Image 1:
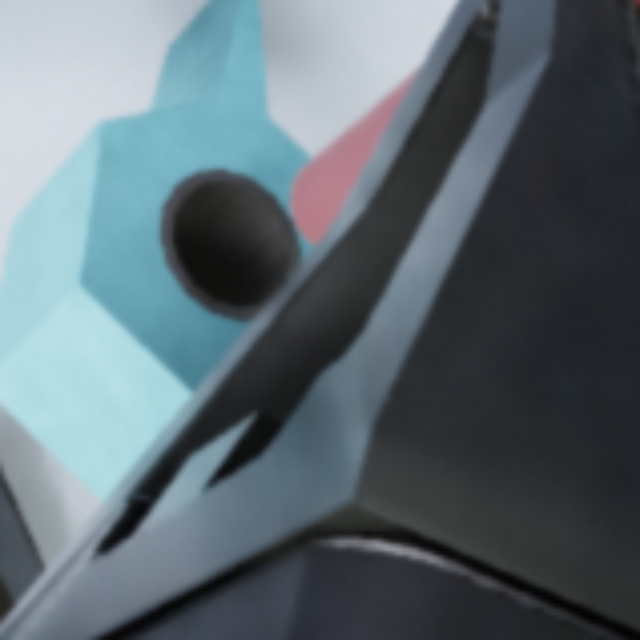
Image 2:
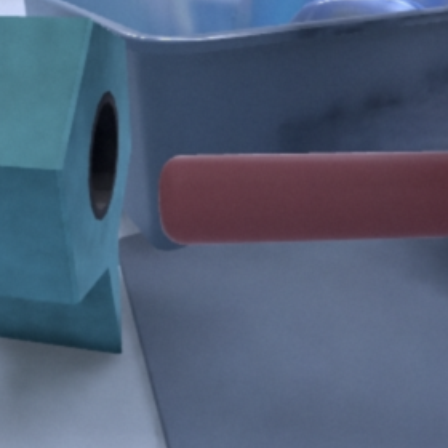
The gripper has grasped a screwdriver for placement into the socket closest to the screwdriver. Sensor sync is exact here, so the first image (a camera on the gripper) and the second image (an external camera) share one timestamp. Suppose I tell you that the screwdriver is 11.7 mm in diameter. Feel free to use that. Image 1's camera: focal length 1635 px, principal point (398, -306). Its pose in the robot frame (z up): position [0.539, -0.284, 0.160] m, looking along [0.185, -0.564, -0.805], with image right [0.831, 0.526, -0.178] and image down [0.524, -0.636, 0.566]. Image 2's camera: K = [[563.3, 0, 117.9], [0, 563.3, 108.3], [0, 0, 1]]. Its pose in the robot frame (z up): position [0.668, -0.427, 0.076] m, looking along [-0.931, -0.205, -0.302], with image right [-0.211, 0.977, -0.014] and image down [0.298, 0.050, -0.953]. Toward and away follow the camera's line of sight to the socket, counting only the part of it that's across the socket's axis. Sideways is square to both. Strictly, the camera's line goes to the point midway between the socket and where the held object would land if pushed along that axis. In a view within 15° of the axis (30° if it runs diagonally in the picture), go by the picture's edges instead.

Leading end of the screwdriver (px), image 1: (326, 214)
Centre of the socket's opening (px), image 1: (232, 242)
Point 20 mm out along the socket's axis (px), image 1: (315, 163)
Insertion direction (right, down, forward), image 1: [-0.53, 0.64, 0.56]
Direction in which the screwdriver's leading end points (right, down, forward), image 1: [-0.48, 0.60, 0.64]
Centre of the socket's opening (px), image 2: (105, 155)
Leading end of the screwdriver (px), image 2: (161, 200)
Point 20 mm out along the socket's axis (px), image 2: (243, 164)
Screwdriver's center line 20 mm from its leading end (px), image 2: (317, 197)
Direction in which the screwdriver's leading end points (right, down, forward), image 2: [-0.98, 0.05, 0.19]
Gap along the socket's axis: 9.3 mm
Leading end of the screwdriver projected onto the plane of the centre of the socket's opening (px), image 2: (93, 194)
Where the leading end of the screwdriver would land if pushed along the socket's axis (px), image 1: (287, 249)

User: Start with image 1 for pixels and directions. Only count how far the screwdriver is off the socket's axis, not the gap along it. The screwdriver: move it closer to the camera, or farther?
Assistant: Closer

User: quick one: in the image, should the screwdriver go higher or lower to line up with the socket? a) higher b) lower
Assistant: a

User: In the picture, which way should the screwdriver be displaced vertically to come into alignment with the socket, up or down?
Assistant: Up

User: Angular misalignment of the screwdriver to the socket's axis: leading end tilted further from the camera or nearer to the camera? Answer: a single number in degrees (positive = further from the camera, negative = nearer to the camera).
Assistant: 6
